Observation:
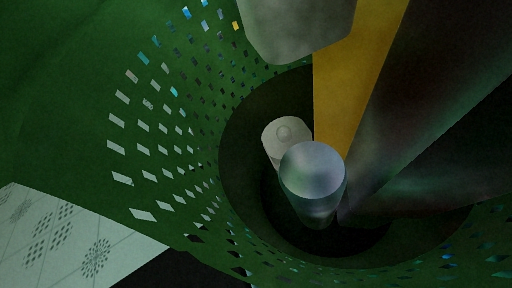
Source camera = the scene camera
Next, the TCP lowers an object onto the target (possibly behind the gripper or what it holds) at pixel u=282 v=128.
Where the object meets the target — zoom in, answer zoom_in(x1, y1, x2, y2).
zoom_in(150, 0, 360, 210)
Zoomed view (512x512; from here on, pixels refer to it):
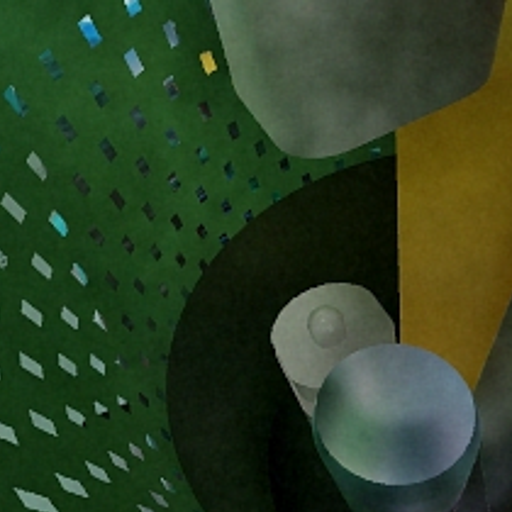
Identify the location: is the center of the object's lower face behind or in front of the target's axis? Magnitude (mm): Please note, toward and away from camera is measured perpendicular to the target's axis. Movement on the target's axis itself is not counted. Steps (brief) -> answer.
Leading end at [349, 77], target at [322, 313]
Gap along the axis ≈ 30.8 mm
Pushed straight on, it lands at [373, 281]
Its miss has a component of 20.2 px away from the viewer
Scale that way ≈ 4.98 px/mm
Offset = 20.2 / 4.98 = 4.1 mm
Answer: 4.1 mm behind
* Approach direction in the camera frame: [0.30, 0.51, 0.81]
